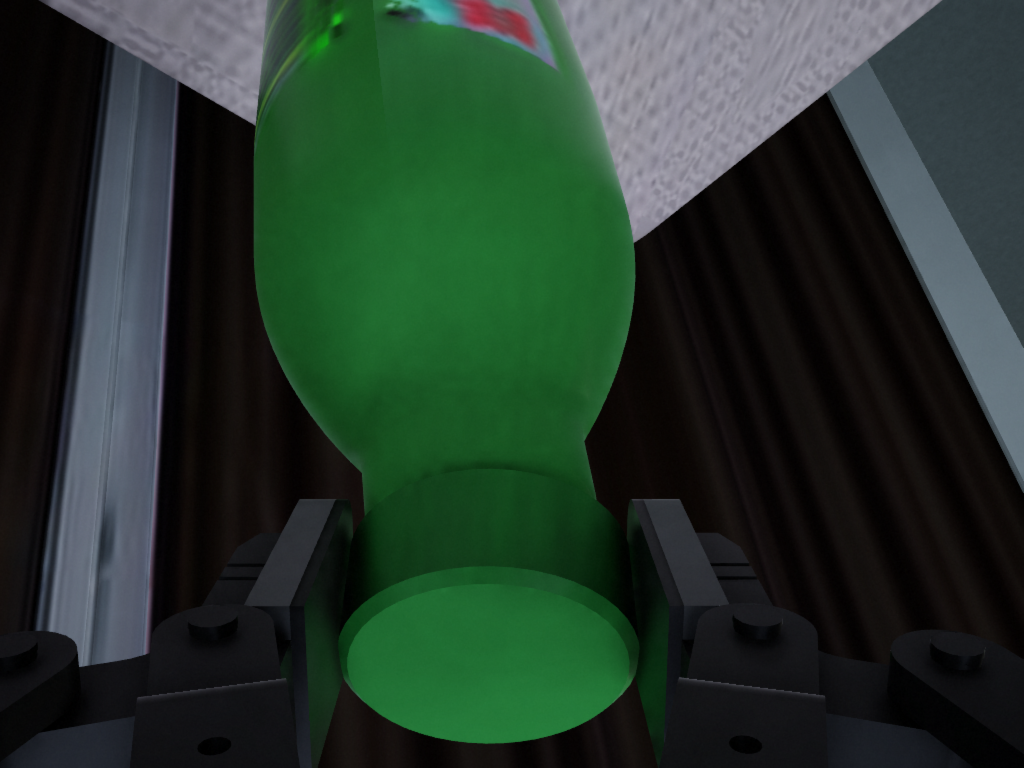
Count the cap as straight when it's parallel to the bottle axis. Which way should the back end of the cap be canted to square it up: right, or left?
It should be canted right.
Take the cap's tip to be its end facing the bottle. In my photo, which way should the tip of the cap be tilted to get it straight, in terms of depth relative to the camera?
Toward the camera
